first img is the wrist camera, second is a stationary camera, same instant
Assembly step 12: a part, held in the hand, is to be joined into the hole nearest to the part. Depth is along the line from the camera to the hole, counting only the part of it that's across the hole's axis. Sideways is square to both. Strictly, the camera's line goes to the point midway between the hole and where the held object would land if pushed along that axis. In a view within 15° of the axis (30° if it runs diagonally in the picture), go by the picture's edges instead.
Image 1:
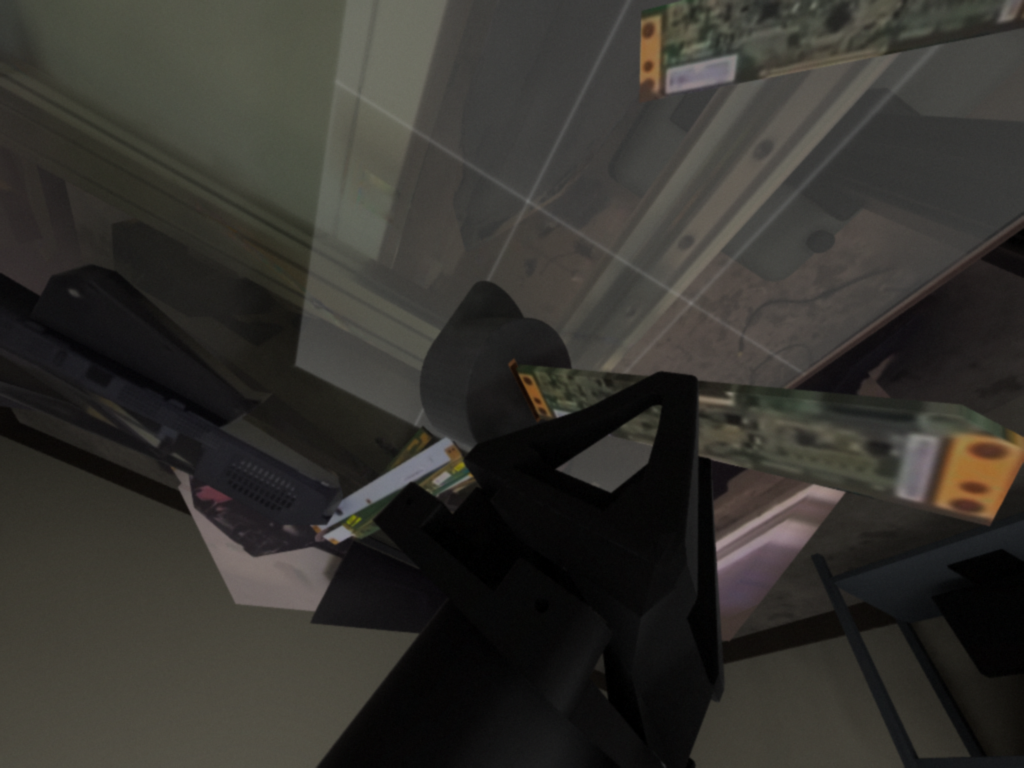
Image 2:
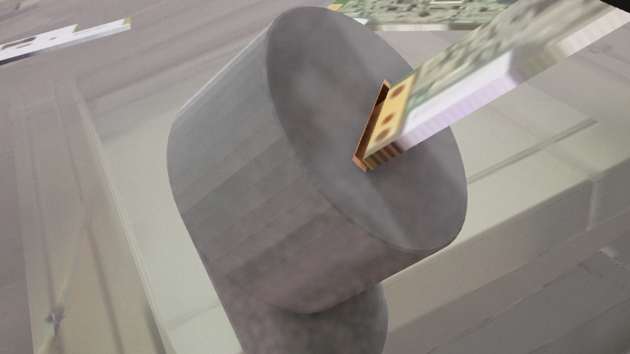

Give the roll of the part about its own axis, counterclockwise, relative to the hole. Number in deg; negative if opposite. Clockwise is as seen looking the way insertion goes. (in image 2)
1

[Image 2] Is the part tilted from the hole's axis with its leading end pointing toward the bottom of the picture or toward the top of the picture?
Up

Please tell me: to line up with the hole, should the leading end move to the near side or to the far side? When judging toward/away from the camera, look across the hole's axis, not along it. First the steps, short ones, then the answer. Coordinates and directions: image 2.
Image 2: leading end at (381, 125), hole at (375, 122)
Image 1: leading end at (530, 392), hole at (526, 392)
Let g be the gap along the axis, d the offset away from image 2's camera, and s the offset downward in image 2
s ≈ 1.6 mm
In image 2 it looks 0.7 mm out along the axis: 0.86 g + 0.51 d = 0.7
In image 1 it looks -0.1 mm across the axis (down is positive): -0.87 d - 0.49 s = -0.1
Solving: g = 1.3 mm, d = -0.8 mm
Answer: Far side

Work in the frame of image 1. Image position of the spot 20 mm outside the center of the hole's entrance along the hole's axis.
(553, 398)

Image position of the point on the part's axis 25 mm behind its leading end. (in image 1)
(567, 399)

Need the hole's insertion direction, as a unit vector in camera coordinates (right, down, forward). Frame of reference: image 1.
[-0.66, -0.13, 0.74]

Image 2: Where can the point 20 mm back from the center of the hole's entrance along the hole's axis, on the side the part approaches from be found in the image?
(429, 84)

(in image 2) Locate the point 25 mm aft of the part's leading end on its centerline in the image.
(452, 81)

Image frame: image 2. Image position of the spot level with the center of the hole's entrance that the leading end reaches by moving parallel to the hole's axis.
(377, 128)

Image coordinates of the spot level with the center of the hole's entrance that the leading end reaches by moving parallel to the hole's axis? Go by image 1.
(528, 392)
